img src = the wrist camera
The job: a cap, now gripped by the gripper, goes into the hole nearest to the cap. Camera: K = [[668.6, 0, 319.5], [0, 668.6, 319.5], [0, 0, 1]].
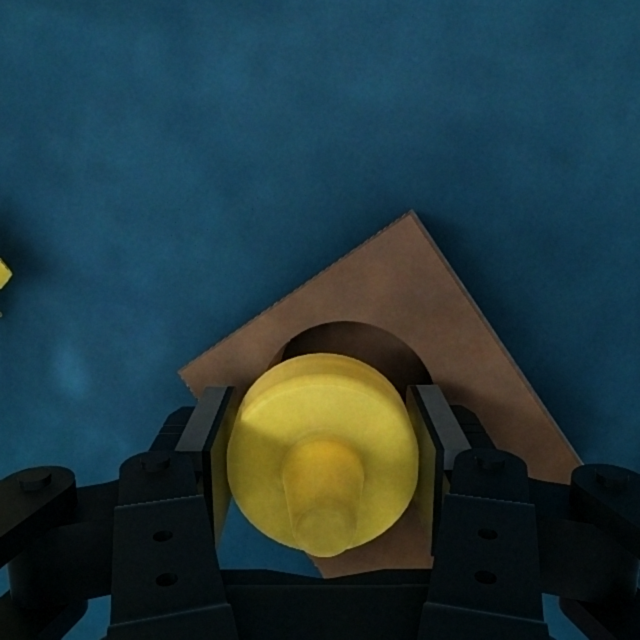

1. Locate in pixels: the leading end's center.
(322, 436)

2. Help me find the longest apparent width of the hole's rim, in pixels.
181 px

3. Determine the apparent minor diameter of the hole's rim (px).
171 px

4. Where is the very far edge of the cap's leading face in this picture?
(294, 511)

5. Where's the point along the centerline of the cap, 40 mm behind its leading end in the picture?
(324, 532)

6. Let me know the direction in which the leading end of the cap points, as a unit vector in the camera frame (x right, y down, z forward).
[0.00, -0.25, 0.97]

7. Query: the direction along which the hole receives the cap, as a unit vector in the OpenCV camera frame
[0.14, -0.17, 0.97]

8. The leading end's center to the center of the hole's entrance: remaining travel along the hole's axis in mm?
12 mm

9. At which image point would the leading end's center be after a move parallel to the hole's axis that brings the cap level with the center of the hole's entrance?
(329, 420)

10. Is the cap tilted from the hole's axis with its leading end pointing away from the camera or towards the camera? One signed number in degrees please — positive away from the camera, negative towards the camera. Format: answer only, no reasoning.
-1

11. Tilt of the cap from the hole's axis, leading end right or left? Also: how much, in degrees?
Left, 9°

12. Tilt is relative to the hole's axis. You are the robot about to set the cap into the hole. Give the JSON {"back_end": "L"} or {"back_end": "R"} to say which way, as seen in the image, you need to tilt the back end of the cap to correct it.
{"back_end": "L"}

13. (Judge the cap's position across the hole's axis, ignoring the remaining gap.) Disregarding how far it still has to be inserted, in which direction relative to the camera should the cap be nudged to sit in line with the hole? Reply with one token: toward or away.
toward

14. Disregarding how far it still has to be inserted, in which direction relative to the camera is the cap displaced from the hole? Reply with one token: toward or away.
away

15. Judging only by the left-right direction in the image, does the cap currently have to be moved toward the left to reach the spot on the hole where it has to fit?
No

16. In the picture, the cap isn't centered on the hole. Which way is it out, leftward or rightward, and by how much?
Leftward, 3 mm
